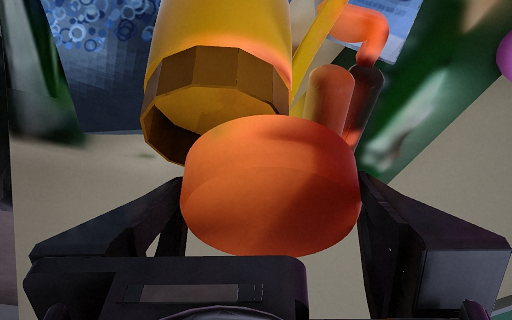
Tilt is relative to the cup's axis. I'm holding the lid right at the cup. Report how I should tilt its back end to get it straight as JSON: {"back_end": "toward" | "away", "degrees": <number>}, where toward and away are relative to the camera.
{"back_end": "away", "degrees": 5}
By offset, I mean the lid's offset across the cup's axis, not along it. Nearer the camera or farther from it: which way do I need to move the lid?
Nearer the camera.
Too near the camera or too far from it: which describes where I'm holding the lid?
Too far from it.
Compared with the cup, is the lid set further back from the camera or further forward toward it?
Further back
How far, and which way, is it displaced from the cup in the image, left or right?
24.1 mm right
